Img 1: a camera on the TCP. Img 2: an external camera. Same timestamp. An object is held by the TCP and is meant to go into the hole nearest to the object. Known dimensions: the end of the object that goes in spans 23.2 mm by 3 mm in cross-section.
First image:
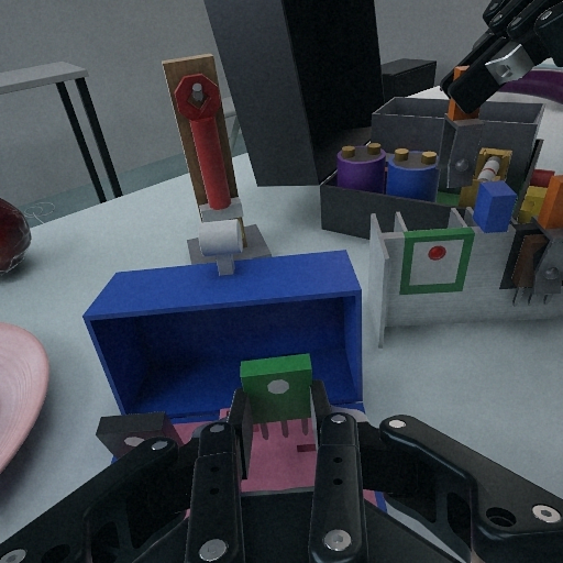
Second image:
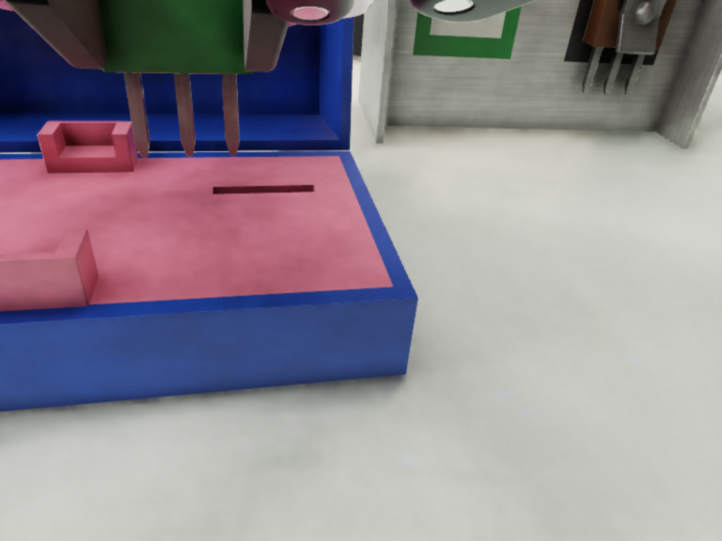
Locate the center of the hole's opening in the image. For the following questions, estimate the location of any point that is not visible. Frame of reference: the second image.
(264, 189)
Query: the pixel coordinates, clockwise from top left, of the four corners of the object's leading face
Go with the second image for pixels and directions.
(141, 155), (236, 153), (237, 156), (140, 158)
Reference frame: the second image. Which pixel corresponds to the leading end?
(189, 156)
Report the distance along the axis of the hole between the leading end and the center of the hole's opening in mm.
8 mm
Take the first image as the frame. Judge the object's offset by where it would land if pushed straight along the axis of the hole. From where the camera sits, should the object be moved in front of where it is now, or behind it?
in front
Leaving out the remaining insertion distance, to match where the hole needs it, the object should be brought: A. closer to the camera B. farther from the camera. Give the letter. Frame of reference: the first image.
A
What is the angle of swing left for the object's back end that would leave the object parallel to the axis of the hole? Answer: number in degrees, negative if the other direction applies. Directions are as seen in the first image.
0.5
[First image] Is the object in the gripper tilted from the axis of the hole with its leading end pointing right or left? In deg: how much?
Left, 0.5°
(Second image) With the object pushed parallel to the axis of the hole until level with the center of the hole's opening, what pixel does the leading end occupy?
(193, 186)
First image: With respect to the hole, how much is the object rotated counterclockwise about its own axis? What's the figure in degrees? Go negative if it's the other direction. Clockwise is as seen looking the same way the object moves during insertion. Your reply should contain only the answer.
2.7
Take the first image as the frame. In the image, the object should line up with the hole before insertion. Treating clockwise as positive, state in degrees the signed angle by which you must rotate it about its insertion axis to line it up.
+2.7°
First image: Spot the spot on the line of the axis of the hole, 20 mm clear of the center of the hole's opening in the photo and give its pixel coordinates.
(319, 424)
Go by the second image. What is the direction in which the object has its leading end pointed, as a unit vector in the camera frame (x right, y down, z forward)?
[-0.08, 0.83, 0.55]
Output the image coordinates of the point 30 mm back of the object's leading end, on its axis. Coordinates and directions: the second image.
(176, 18)
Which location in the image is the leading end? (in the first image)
(286, 436)
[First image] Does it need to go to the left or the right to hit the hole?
right
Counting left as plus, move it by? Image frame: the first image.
-17 mm
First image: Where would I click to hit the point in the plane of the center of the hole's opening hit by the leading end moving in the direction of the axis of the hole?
(287, 445)
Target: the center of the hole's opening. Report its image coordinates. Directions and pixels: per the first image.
(321, 446)
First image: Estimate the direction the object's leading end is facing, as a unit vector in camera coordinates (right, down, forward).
[0.09, 0.80, 0.60]
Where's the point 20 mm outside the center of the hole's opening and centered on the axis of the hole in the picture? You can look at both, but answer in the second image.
(262, 109)
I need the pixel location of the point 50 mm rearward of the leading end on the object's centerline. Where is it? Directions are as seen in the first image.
(276, 371)
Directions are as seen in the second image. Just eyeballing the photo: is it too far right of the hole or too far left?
It's too far left.
